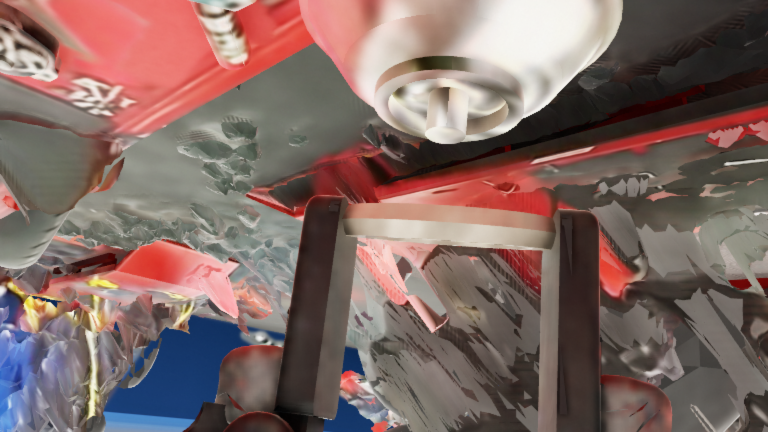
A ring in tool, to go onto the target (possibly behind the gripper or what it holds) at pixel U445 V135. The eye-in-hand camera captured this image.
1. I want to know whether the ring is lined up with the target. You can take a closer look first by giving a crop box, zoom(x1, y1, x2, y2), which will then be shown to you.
zoom(330, 80, 630, 380)
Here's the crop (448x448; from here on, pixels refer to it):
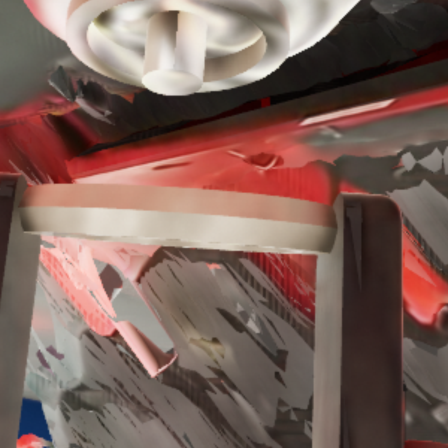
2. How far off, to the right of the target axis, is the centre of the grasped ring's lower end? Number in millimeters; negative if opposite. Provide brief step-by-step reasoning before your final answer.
Leading end at (177, 199), target at (172, 82)
Gap along the axis ≈ 16.4 mm
Pushed straight on, it lands at (187, 82)
Its miss has a component of 15.2 px to the right
Scale that way ≈ 7.61 px/mm
Offset = 15.2 / 7.61 = 2.0 mm
So: 2.0
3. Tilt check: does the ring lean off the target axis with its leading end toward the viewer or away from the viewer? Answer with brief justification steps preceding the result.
If it were straight, the ring would be seen about 72° from end-on
It's seen about 86° from end-on
Its tail end leans 86 - 72 = 14° away from the viewer, so its leading end points toward the viewer
So: toward
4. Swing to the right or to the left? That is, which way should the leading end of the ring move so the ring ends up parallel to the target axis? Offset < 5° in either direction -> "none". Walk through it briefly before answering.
Leading end at (177, 199)
10 mm back along its center line: (172, 278)
If it were straight, that would be at (171, 276)
The difference has a component of 1.5 px to the right
At about 8.08 px/mm, that's 1.5 / 8.08 = 0.2 mm
Its tail end leans asin(0.2 / 10) = 1° that way, so its leading end points to the left
So: none
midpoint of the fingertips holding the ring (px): (177, 198)
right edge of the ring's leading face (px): (338, 210)
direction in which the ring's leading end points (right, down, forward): [0.07, -1.00, 0.06]
